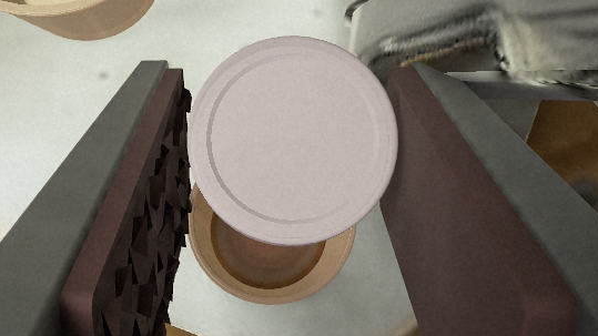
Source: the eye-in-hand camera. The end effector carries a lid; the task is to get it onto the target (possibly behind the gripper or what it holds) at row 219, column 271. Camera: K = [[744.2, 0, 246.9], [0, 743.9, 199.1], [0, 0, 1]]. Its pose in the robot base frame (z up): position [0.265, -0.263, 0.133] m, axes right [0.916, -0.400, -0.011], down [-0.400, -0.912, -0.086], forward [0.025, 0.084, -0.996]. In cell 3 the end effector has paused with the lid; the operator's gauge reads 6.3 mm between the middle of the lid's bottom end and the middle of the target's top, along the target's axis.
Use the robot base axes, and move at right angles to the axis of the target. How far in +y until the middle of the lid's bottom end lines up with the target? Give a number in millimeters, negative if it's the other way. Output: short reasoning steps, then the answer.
Move right ≈ -2.1 mm, along [0.92, -0.40, 0.00]
Move down in the image ≈ 8.2 mm, along [-0.40, -0.92, 0.00]
y: -2.1 × -0.4 + 8.2 × -0.92 = -6.7 mm
Answer: -6.7
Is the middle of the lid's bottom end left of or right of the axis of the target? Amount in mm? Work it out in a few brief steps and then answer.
Bottom at (290, 146), target at (271, 219)
Gap along the axis ≈ 6.3 mm
Pushed straight on, it lands at (288, 154)
Its miss has a component of 17.0 px right
Scale that way ≈ 7.98 px/mm
Offset = 17.0 / 7.98 = 2.1 mm
Answer: right, 2.1 mm
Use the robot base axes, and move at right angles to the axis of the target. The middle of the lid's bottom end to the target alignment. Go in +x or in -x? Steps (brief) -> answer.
Move right ≈ -2.1 mm, along [0.92, -0.40, 0.00]
Move down in the image ≈ 8.2 mm, along [-0.40, -0.92, 0.00]
x: -2.1 × 0.92 + 8.2 × -0.4 = -5.2 mm
Answer: -x
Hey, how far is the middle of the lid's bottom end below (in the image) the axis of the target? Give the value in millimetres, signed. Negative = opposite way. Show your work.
Bottom at (290, 146), target at (271, 219)
Gap along the axis ≈ 6.3 mm
Pushed straight on, it lands at (288, 154)
Its miss has a component of 65.0 px up in the image
Scale that way ≈ 7.93 px/mm
Offset = 65.0 / 7.93 = 8.2 mm
Answer: -8.2
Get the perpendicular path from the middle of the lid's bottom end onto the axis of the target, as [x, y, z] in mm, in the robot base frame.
[-5.2, -6.7, 0.0]
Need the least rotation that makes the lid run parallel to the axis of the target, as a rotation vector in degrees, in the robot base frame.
[0, 0, 0]
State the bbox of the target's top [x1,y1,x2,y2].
[186, 134, 356, 305]
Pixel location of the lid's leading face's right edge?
(391, 145)
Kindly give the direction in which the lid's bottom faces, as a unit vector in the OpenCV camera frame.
[0.01, 0.08, 1.00]
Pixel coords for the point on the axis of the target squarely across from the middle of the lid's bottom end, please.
(272, 215)
